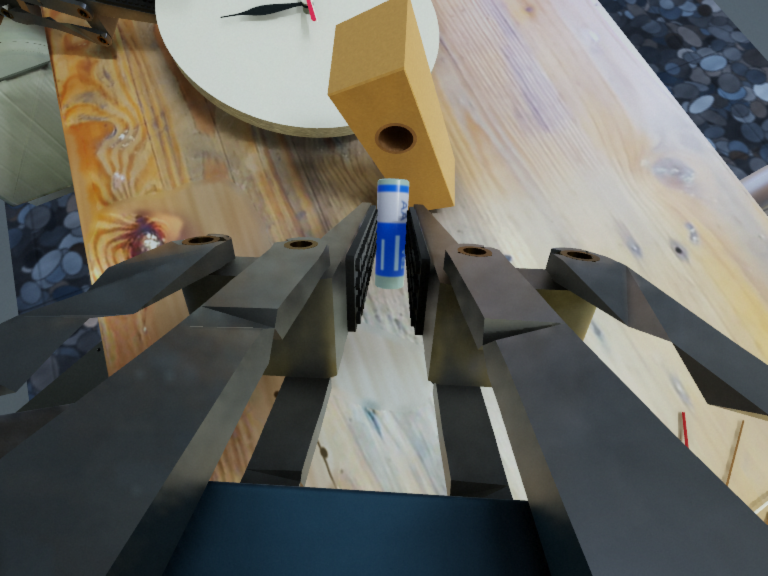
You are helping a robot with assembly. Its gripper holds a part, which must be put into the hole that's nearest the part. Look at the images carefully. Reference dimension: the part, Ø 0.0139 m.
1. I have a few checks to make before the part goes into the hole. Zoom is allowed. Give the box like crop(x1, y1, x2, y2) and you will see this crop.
crop(240, 70, 530, 360)
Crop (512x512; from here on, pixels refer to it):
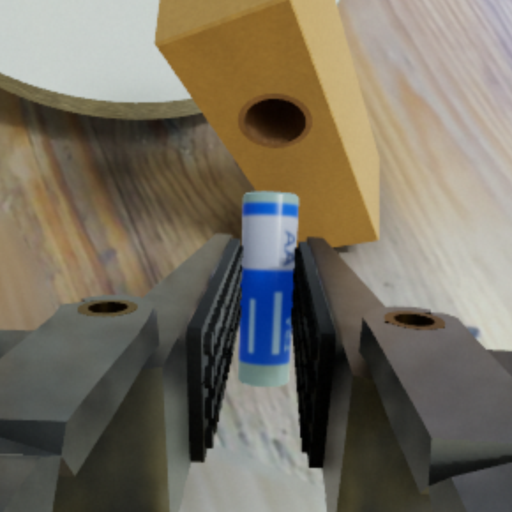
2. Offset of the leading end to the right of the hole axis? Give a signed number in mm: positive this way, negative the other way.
0.1
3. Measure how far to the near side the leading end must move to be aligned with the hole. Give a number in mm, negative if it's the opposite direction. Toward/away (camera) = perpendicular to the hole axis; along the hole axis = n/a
-3.5
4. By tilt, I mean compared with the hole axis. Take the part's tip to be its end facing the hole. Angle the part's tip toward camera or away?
away
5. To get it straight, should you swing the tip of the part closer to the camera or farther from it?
farther
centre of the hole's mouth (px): (274, 122)
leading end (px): (271, 194)
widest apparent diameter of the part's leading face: 56 px
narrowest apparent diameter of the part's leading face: 7 px
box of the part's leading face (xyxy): [243, 191, 299, 197]
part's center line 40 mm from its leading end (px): (264, 352)
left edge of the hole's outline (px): (243, 121)
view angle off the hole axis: 50°
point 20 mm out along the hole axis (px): (271, 189)
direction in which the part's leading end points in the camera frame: [0.03, -0.97, -0.25]
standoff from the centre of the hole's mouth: 23.9 mm
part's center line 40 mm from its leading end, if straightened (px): (262, 348)
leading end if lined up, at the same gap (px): (270, 202)
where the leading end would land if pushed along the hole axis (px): (275, 112)
